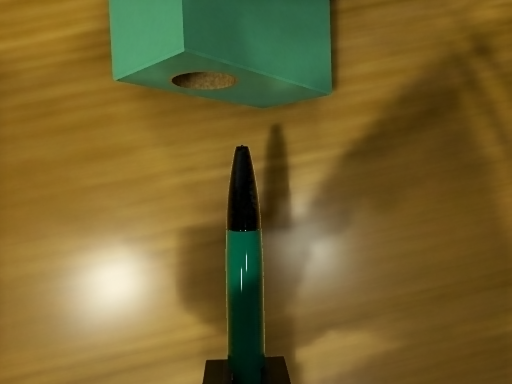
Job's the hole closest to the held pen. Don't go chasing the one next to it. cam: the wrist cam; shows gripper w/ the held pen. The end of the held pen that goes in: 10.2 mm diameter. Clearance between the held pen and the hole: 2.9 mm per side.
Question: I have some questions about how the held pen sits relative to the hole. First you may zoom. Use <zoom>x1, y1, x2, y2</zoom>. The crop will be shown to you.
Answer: <zoom>70, 0, 370, 300</zoom>
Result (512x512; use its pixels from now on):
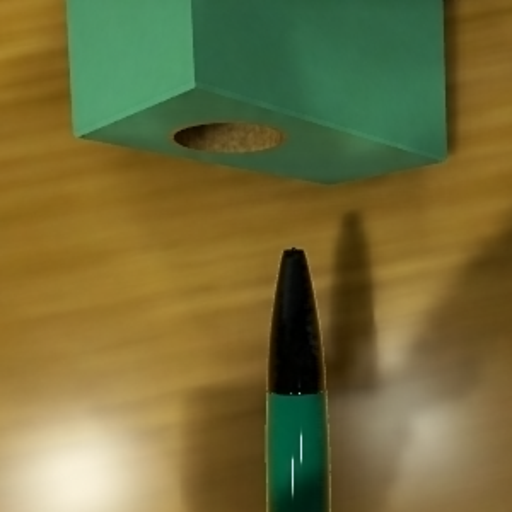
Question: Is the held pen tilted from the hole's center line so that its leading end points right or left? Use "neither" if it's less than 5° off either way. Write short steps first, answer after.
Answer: Leading end at (293, 247)
30 mm back along its center line: (297, 436)
If it were straight, that would be at (300, 437)
The difference has a component of 3.1 px left
At about 6.28 px/mm, that's 3.1 / 6.28 = 0.5 mm
Its rear end leans asin(0.5 / 30) = 1° that way, so its leading end points right
Final answer: neither
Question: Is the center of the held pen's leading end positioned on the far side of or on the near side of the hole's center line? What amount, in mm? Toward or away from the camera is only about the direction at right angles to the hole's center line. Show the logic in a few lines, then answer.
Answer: Leading end at (293, 247), hole at (228, 139)
Gap along the axis ≈ 15.9 mm
Pushed straight in, it lands at (289, 145)
Its miss has a component of 7.1 px to the far side
Scale that way ≈ 1.75 px/mm
Offset = 7.1 / 1.75 = 4.1 mm
Final answer: 4.1 mm to the far side
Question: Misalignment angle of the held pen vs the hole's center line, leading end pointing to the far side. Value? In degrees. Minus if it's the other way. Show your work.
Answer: Leading end at (293, 247)
30 mm back along its center line: (297, 436)
If it were straight, that would be at (300, 437)
The difference has a component of 0.4 px to the far side
At about 1.41 px/mm, that's 0.4 / 1.41 = 0.3 mm
Its rear end leans asin(0.3 / 30) = 1° that way, so its leading end points to the near side
Final answer: -1
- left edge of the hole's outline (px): (173, 139)
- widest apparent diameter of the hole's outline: 110 px
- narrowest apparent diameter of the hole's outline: 30 px
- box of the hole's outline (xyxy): [173, 123, 283, 152]
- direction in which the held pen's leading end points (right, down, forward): [-0.02, -1.00, -0.05]
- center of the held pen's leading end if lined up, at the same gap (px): (233, 246)
